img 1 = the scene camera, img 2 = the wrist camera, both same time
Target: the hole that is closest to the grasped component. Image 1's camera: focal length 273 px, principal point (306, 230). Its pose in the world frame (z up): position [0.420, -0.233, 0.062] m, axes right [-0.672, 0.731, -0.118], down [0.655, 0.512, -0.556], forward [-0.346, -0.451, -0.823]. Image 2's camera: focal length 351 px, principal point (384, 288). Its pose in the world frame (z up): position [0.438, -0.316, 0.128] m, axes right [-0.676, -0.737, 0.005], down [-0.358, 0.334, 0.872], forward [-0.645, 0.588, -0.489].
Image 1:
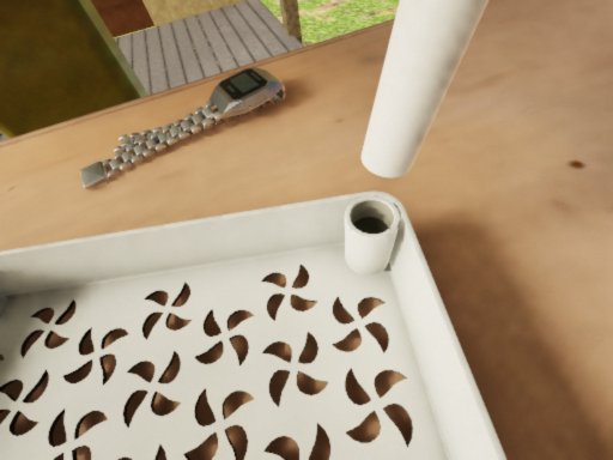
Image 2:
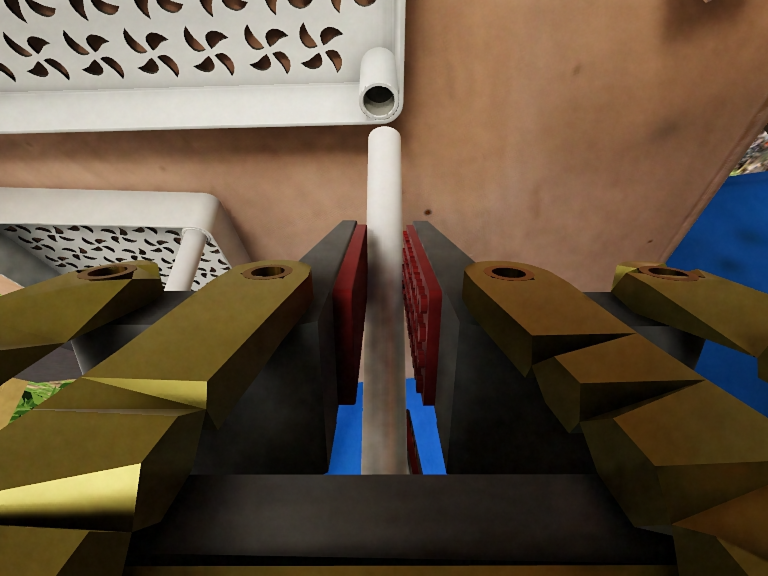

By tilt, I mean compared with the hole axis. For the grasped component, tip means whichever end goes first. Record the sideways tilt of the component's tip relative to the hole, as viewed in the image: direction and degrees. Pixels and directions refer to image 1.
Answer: Left, 8.2°
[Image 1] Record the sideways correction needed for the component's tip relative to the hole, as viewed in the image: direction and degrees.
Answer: Right, 8.2°
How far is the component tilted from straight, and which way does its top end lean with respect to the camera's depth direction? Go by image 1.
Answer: 2.5 degrees, top end away from the camera
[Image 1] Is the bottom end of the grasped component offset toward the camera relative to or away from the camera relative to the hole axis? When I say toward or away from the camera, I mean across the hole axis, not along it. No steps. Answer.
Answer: away
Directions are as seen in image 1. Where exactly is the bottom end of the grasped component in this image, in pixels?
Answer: (385, 160)
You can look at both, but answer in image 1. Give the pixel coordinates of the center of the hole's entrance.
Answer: (372, 215)
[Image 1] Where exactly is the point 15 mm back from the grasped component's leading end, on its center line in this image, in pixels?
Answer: (406, 101)
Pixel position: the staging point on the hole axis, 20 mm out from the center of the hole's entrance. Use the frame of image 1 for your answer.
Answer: (379, 164)
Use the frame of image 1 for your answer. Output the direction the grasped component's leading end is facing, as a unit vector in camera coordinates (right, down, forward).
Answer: [-0.03, 0.56, 0.82]
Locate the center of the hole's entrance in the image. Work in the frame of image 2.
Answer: (379, 102)
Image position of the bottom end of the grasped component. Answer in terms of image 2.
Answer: (384, 138)
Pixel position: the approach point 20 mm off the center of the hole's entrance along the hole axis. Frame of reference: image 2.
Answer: (379, 135)
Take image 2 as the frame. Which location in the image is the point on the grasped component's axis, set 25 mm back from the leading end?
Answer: (384, 194)
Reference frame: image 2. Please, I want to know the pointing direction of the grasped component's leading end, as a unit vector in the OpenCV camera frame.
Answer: [0.00, -0.94, 0.35]
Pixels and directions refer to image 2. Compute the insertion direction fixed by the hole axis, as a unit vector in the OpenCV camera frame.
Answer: [-0.01, -0.87, 0.49]
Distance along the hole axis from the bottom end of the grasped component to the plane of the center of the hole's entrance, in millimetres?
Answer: 18.9 mm
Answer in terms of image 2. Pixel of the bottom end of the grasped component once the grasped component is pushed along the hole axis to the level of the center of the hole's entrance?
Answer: (384, 107)
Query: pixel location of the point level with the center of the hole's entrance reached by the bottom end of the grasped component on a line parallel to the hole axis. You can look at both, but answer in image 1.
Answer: (378, 209)
